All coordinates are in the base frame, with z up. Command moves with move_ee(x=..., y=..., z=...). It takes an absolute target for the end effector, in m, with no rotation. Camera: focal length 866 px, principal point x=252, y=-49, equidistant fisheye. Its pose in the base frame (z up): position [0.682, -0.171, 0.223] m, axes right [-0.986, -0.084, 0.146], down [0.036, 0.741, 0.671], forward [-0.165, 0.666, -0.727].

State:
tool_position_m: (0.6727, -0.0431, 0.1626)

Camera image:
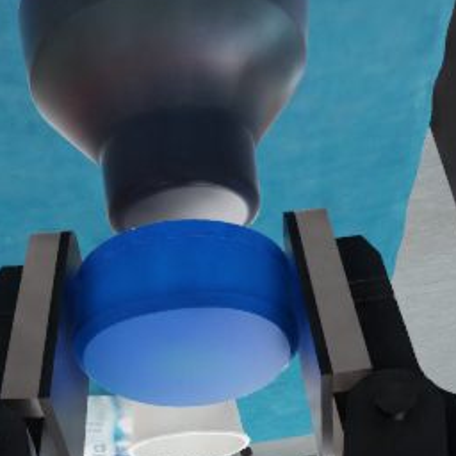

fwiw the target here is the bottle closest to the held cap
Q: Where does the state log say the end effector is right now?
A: (0.6727, -0.0431, 0.1626)
